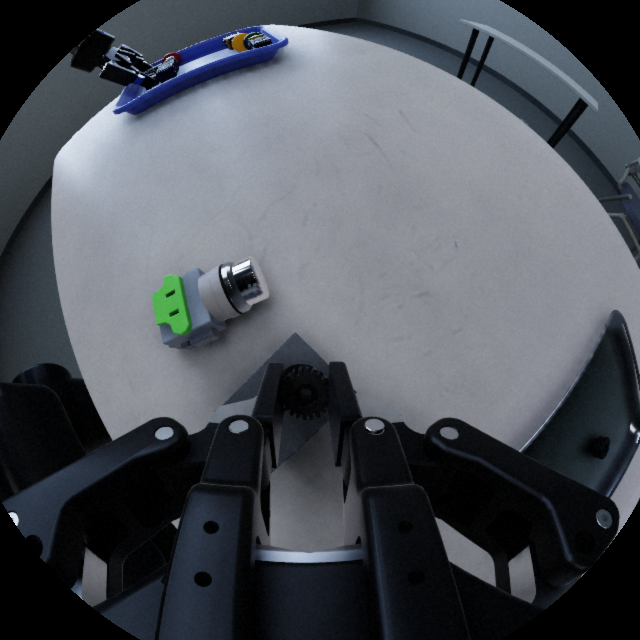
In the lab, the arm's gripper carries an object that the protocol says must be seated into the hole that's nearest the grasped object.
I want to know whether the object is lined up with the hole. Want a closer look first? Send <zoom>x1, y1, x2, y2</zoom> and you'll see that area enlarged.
<zoom>250, 320, 370, 440</zoom>
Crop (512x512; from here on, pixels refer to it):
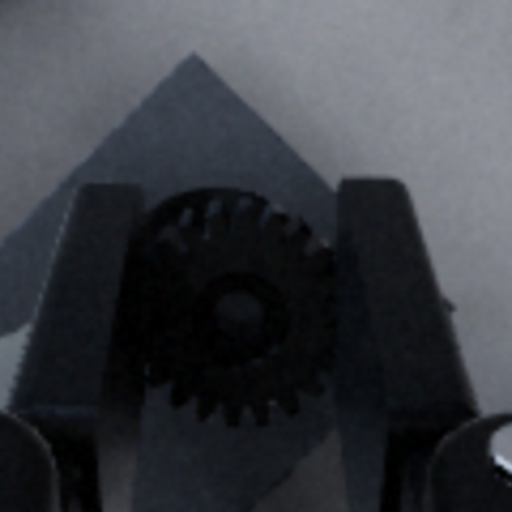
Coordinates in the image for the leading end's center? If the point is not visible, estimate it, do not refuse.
[239, 299]
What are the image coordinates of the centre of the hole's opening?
[216, 291]
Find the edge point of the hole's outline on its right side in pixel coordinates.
[322, 292]
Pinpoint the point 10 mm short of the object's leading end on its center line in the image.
[239, 316]
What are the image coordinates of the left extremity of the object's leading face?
[135, 298]
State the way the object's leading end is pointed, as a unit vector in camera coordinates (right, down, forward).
[-0.05, 0.11, 0.99]
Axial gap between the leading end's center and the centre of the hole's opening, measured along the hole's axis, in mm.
Can't tell exactly from nearly end-on: probably 0 to 8 mm. A side view would help.
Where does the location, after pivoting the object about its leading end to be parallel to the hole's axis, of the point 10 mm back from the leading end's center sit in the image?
[230, 306]
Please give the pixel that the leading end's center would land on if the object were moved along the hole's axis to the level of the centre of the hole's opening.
[243, 295]
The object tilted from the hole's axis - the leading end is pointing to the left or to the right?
Left
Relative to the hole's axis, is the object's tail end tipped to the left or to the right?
Right
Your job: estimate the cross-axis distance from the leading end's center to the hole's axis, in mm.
3.0 mm
